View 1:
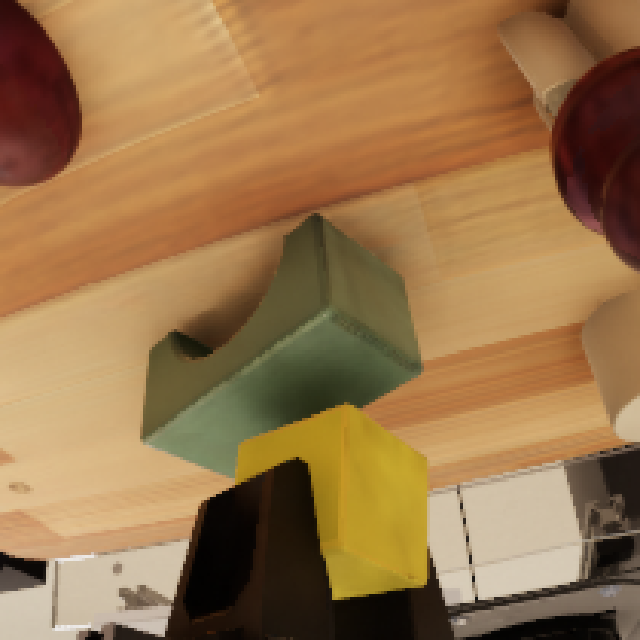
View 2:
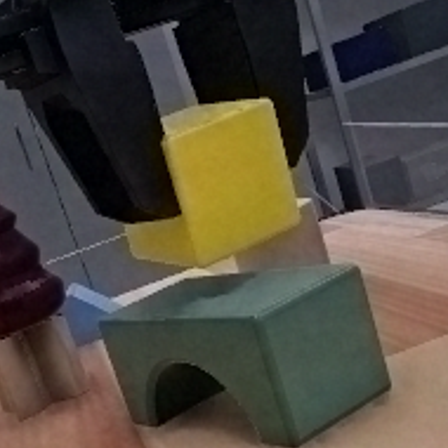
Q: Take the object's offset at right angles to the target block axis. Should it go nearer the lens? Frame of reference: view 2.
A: Yes
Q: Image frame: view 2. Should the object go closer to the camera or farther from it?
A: Closer
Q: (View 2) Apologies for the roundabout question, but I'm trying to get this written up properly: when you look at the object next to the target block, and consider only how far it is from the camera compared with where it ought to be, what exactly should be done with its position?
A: Move it closer to the camera
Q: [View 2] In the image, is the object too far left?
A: No
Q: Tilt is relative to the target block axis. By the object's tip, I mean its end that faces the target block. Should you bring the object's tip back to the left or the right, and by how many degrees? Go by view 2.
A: The right, 3°
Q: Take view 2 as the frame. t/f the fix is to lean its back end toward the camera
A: false
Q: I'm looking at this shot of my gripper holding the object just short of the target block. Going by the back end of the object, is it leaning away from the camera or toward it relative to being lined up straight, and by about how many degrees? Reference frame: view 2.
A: Toward the camera, 7°
